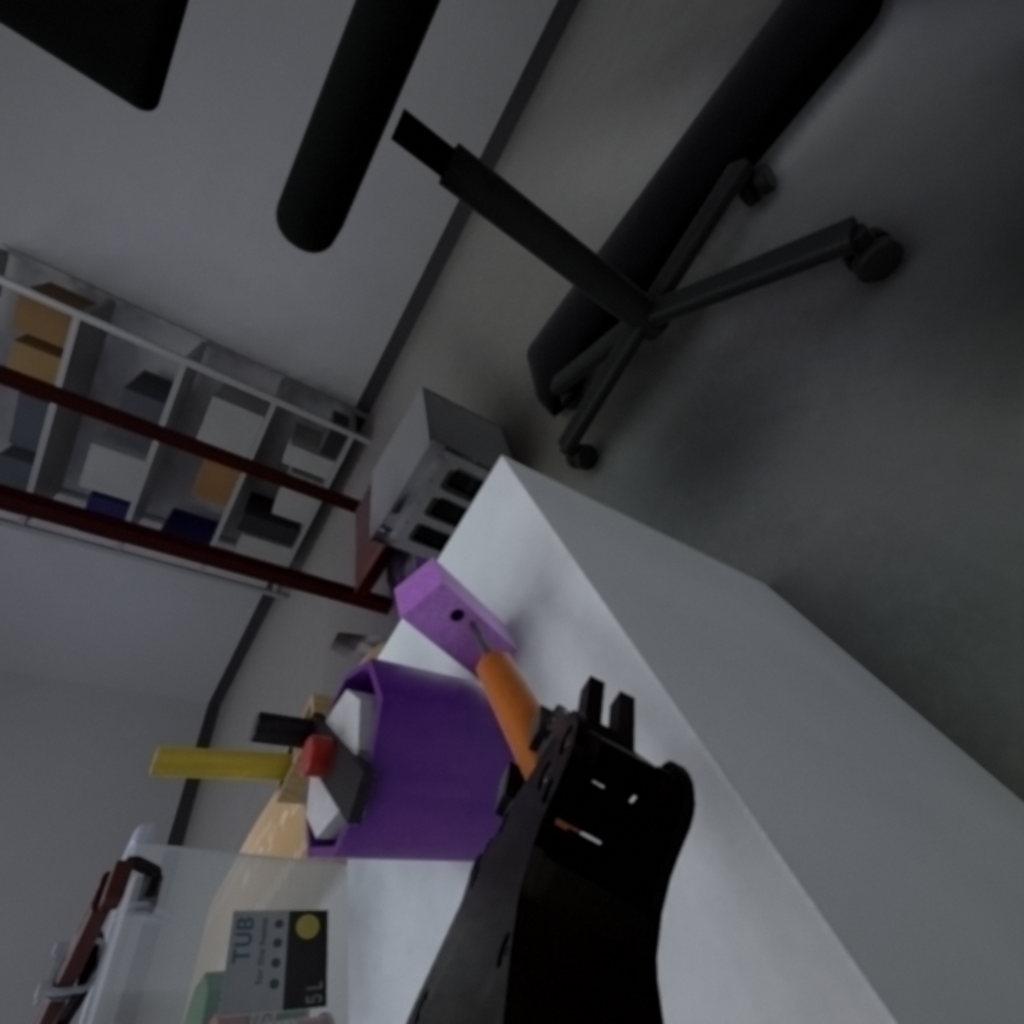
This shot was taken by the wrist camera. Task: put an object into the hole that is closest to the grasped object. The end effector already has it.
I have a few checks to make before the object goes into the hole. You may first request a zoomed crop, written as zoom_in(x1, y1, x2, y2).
zoom_in(430, 590, 530, 690)
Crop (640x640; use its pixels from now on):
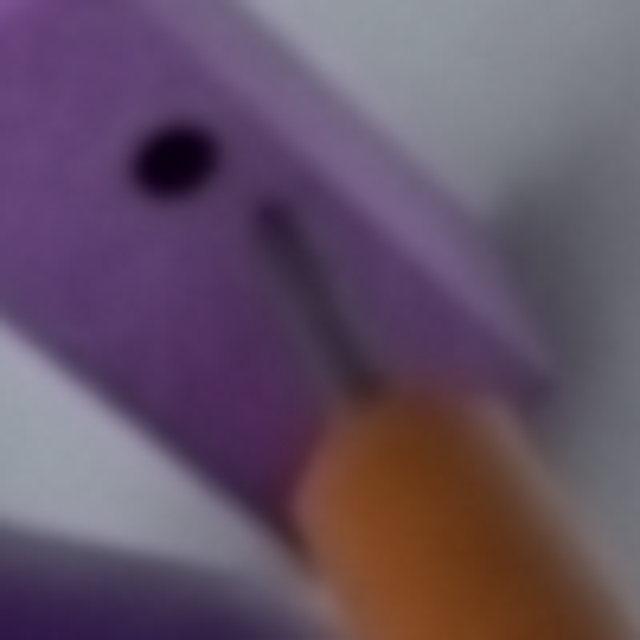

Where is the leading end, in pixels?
(262, 205)

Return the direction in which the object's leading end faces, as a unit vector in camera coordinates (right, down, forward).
[-0.31, -0.23, 0.92]

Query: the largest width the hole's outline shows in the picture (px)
92 px

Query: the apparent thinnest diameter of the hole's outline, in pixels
71 px

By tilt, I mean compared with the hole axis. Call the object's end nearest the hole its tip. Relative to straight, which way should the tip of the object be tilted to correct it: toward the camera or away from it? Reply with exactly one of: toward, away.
toward

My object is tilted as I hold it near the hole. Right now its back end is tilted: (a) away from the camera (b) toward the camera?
b

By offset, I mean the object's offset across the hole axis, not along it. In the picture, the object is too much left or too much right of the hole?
Too much right

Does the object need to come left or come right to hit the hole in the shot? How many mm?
Left, 5 mm

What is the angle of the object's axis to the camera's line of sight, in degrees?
29°

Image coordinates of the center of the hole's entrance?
(175, 161)

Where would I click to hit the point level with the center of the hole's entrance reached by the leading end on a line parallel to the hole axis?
(257, 194)

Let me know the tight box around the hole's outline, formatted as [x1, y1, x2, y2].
[130, 124, 220, 199]

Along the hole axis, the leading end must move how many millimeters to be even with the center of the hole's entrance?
2 mm

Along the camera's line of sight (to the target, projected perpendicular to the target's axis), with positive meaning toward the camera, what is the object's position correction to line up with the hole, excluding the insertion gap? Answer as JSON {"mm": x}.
{"mm": 6}

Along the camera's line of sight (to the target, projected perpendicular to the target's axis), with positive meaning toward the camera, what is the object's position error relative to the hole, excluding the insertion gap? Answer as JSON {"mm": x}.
{"mm": -6}

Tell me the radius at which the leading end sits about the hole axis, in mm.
8 mm
